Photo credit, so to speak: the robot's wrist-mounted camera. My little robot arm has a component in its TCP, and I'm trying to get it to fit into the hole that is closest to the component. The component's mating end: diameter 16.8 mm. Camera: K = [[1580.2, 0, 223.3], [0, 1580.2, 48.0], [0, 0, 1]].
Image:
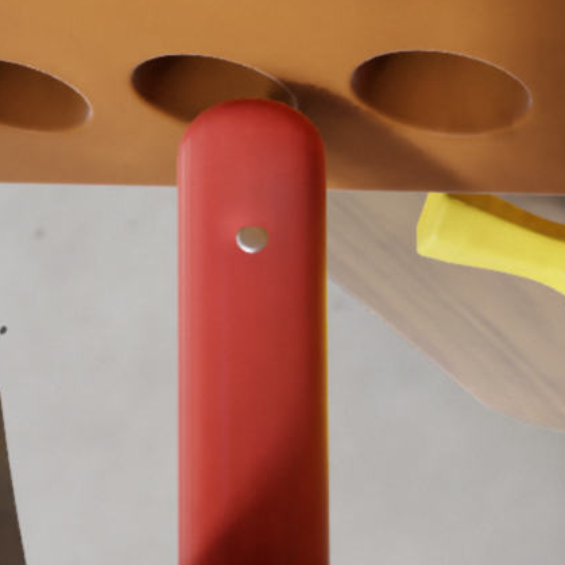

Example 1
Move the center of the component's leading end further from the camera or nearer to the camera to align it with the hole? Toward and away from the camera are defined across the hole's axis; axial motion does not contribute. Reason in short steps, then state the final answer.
Leading end at [251, 110], hole at [213, 96]
Gap along the axis ≈ 3.4 mm
Pushed straight in, it lands at [256, 84]
Its miss has a component of 20.3 px nearer to the camera
Scale that way ≈ 3.73 px/mm
Offset = 20.3 / 3.73 = 5.4 mm
Answer: Further

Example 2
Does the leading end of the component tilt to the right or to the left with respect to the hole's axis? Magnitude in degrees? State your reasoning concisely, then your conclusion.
Leading end at [251, 110]
30 mm back along its center line: [252, 364]
If it were straight, that would be at [202, 360]
The difference has a component of 49.1 px to the right
At about 9.43 px/mm, that's 49.1 / 9.43 = 5.2 mm
Its tail end leans asin(5.2 / 30) = 10° that way, so its leading end points to the left
Answer: Left, 10°

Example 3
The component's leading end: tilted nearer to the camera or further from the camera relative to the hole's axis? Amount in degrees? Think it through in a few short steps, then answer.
If it were straight, the component would be seen about 65° from end-on
It's seen about 64° from end-on
Its tail end leans 65 - 64 = 1° nearer to the camera, so its leading end points further from the camera
Answer: Further, 1°

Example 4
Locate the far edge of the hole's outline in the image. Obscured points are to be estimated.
[207, 130]

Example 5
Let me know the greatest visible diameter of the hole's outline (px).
167 px

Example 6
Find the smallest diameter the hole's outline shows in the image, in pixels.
72 px

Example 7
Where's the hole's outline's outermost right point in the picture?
[296, 112]
